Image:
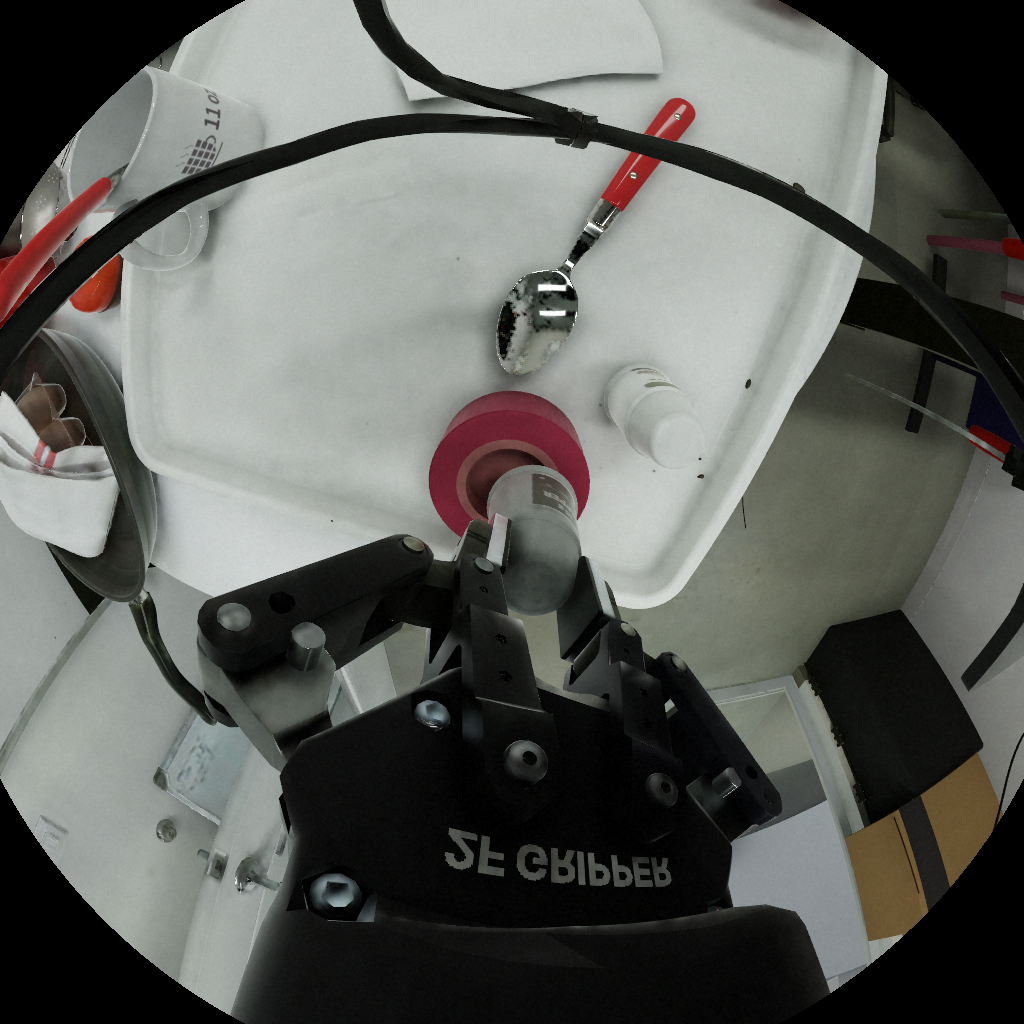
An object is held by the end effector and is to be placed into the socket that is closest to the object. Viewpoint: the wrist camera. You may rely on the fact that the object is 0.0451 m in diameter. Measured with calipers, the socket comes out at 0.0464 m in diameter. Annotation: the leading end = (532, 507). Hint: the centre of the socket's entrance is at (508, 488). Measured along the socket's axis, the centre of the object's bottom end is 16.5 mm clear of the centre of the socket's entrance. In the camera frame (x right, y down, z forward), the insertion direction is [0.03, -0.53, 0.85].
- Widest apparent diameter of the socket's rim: 87 px
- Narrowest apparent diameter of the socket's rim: 75 px
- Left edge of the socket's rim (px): (465, 487)
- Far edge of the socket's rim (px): (508, 524)
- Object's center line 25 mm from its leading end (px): (532, 528)
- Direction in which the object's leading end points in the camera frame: [0.04, -0.38, 0.93]
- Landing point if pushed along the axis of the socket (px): (531, 491)
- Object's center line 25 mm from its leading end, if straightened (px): (533, 537)
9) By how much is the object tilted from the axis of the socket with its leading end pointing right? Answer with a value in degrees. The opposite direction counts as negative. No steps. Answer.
0.8
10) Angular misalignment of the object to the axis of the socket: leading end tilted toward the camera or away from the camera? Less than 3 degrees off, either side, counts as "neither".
Away
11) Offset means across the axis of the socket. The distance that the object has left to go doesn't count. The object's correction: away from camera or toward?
Toward the camera.
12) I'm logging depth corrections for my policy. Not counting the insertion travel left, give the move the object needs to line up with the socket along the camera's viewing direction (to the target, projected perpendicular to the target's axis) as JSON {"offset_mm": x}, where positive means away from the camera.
{"offset_mm": -1}
